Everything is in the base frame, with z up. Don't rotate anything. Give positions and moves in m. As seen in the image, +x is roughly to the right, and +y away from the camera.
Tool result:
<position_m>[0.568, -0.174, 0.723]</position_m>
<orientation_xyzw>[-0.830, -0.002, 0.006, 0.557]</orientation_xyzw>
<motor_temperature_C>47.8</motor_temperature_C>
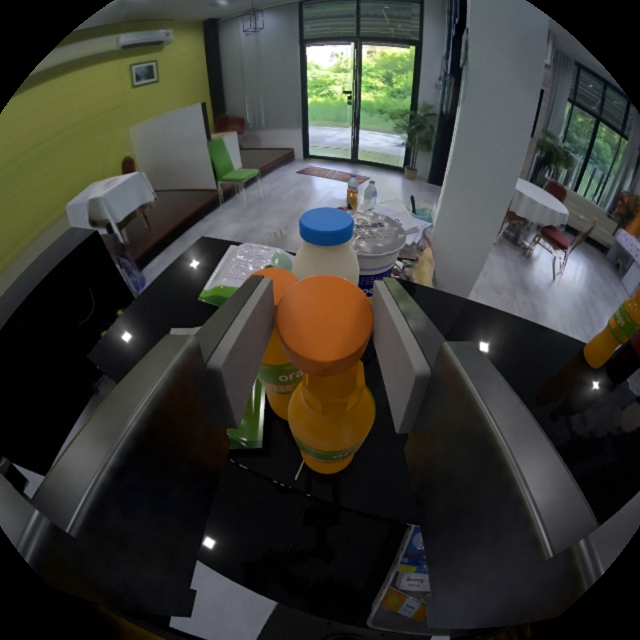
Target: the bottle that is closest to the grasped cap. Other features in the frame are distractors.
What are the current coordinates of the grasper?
[0.568, -0.174, 0.723]
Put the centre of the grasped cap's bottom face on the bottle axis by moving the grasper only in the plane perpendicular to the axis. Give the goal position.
[0.572, -0.182, 0.723]
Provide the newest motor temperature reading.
47.8 C
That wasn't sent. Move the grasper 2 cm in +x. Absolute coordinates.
[0.588, -0.174, 0.723]
